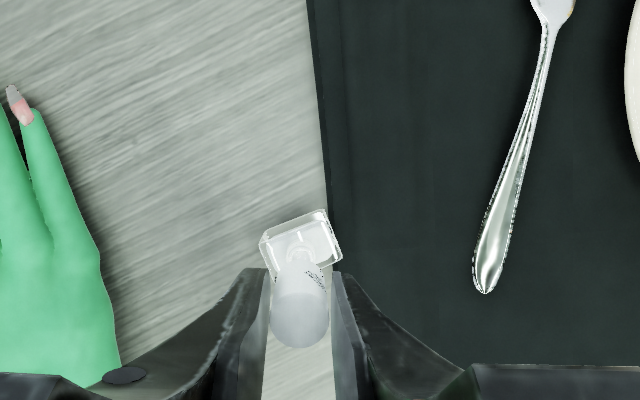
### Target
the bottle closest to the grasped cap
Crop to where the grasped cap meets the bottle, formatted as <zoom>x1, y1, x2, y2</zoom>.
<zoom>250, 220, 350, 320</zoom>
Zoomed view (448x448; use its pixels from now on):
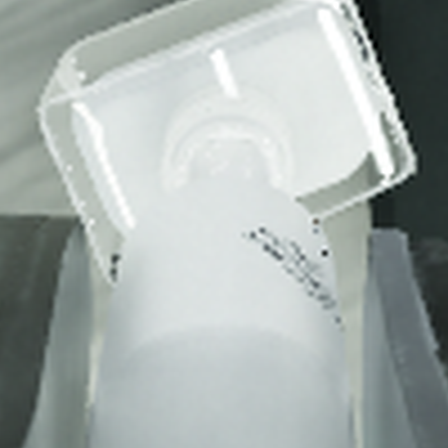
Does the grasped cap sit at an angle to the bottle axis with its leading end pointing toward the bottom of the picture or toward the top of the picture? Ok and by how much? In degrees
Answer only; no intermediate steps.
1 degree up
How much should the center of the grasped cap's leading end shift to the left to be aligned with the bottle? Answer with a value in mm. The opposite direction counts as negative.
0.0
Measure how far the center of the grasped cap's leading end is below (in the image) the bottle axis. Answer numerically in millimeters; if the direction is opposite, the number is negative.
-2.0
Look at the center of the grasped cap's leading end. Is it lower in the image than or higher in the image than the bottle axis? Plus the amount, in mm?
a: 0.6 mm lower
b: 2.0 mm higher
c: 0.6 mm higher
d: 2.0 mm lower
b
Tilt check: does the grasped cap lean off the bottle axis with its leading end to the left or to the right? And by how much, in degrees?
1 degree right
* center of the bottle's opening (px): [228, 177]
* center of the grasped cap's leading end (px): [228, 176]
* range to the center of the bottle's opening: 18.8 cm
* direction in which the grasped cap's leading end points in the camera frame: [-0.03, -0.15, 0.99]
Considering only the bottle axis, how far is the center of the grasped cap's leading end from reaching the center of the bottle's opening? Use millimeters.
Can't tell exactly when looking along the axis: probably 0 to 14 mm. A side view would help.
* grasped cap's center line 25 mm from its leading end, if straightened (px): [230, 263]
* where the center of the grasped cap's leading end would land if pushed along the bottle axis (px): [228, 155]
